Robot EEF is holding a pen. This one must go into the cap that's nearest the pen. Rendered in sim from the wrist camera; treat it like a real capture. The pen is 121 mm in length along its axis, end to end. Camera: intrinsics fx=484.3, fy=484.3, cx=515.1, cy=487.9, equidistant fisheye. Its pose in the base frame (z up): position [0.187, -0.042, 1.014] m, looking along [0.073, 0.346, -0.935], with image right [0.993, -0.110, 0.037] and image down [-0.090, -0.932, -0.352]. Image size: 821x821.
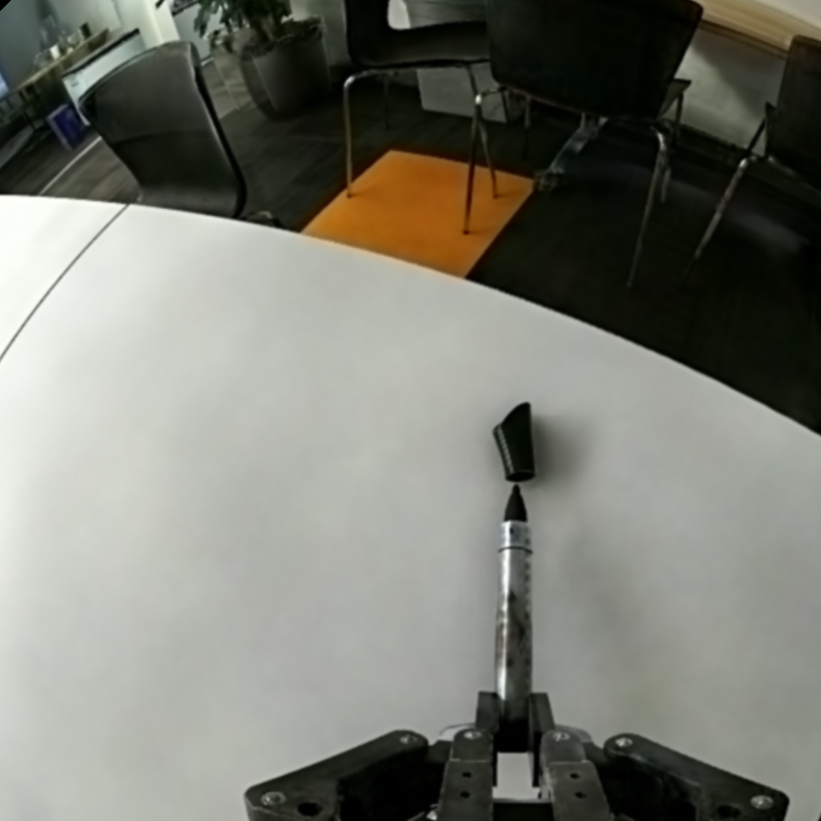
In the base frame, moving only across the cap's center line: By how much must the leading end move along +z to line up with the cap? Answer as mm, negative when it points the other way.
-6.9
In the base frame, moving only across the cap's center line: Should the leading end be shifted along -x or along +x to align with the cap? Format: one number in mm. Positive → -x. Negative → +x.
-3.4
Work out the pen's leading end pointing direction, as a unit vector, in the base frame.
[0.13, 0.97, -0.20]
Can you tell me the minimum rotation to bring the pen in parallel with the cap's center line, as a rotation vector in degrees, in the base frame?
[13, 0, 7]
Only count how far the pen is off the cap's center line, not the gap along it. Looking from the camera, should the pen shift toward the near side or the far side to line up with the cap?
Far side
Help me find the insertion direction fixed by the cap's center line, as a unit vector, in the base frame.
[0.00, 1.00, 0.02]
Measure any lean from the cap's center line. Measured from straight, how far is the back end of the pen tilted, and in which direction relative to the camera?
13°, toward the camera
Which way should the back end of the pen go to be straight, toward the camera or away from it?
Away from the camera, by 13°.
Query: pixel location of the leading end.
(516, 484)
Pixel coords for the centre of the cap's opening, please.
(520, 476)
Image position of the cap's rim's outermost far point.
(521, 481)
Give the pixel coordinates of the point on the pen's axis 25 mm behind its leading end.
(515, 531)
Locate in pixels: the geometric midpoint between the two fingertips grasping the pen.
(512, 716)
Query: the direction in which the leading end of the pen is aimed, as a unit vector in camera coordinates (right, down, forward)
[0.01, -0.85, 0.53]
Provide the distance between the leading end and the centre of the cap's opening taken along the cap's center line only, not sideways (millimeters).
6.2
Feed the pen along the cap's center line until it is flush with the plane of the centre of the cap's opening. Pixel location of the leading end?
(514, 472)
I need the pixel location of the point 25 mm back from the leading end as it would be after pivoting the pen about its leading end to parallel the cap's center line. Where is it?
(521, 535)
